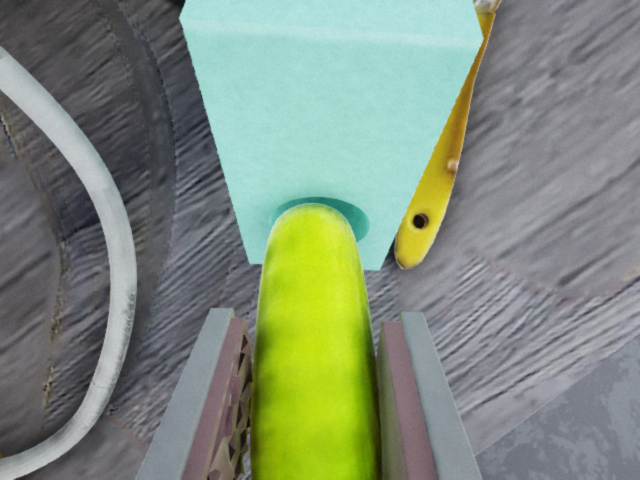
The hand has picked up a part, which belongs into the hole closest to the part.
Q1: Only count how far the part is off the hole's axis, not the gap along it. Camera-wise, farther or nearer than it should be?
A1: Nearer

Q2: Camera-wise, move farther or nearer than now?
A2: Farther

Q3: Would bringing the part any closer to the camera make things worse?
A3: Yes

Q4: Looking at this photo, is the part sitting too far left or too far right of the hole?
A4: It's sitting too far left.

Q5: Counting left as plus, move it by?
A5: -2.0 mm

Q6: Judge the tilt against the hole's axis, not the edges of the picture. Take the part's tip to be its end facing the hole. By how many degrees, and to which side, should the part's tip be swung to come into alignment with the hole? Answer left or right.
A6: 4 degrees, right

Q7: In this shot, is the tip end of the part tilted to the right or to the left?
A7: It's tilted to the left.
